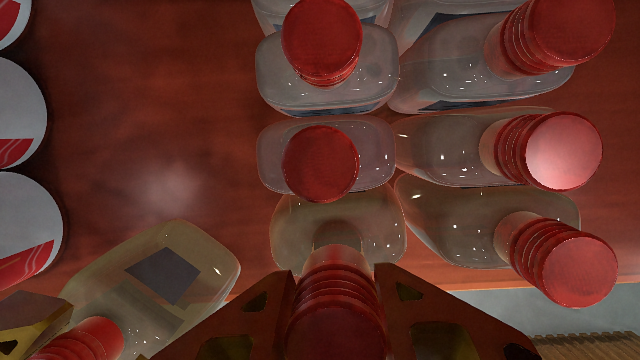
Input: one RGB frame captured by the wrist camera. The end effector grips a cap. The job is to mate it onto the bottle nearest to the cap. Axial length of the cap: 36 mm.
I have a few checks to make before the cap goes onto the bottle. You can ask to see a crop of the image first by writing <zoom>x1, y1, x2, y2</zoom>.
<zoom>260, 190, 430, 360</zoom>
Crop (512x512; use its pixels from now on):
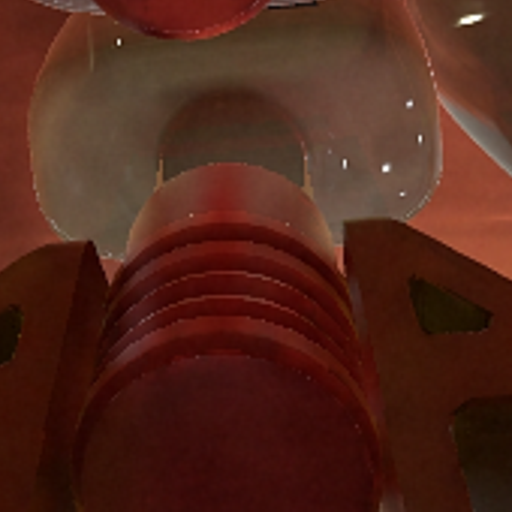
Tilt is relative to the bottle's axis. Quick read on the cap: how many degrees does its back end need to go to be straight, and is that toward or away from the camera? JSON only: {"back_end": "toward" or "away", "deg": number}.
{"back_end": "toward", "deg": 5}
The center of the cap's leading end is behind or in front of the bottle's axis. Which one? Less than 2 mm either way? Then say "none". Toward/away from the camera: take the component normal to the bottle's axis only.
none
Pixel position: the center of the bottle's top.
[232, 247]
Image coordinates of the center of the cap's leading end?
[230, 258]
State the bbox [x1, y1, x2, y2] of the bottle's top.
[143, 160, 322, 333]
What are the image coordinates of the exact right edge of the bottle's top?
[322, 249]
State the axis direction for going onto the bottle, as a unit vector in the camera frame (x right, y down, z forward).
[0.05, -0.12, 0.99]
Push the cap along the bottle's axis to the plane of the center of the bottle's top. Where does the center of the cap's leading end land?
[230, 245]
